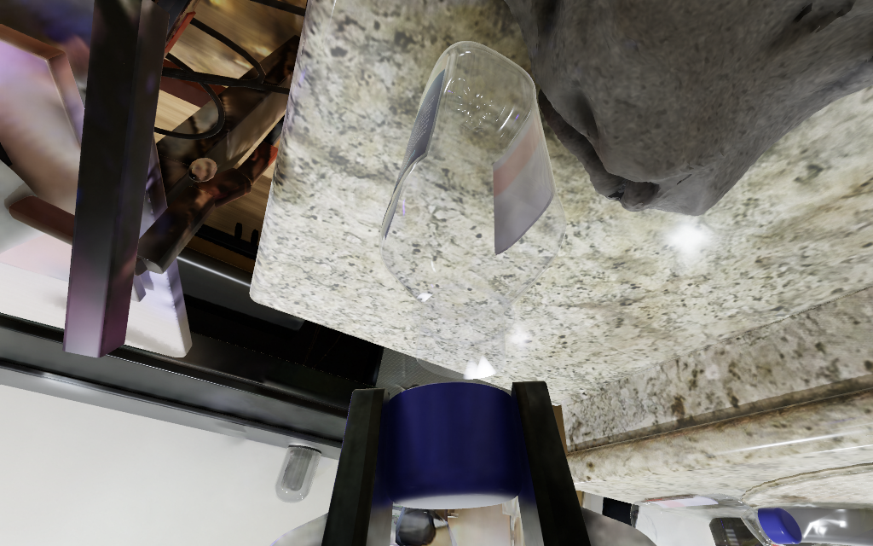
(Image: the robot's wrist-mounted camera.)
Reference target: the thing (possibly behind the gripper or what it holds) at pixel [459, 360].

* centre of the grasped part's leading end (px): (449, 406)
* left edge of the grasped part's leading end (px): (386, 408)
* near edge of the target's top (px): (461, 336)
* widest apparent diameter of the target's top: 91 px
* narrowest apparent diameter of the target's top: 42 px
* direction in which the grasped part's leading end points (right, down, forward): [-0.03, -0.76, 0.65]
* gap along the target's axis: 13.8 mm
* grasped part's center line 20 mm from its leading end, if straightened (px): (442, 501)
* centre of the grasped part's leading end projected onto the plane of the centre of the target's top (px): (453, 355)
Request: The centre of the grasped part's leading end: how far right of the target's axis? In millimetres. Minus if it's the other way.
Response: -1.9
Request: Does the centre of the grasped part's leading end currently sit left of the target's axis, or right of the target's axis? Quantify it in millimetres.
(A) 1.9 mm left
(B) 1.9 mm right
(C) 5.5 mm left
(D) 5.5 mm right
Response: A
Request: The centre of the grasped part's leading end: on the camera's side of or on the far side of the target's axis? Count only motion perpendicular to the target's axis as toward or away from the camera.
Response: camera's side
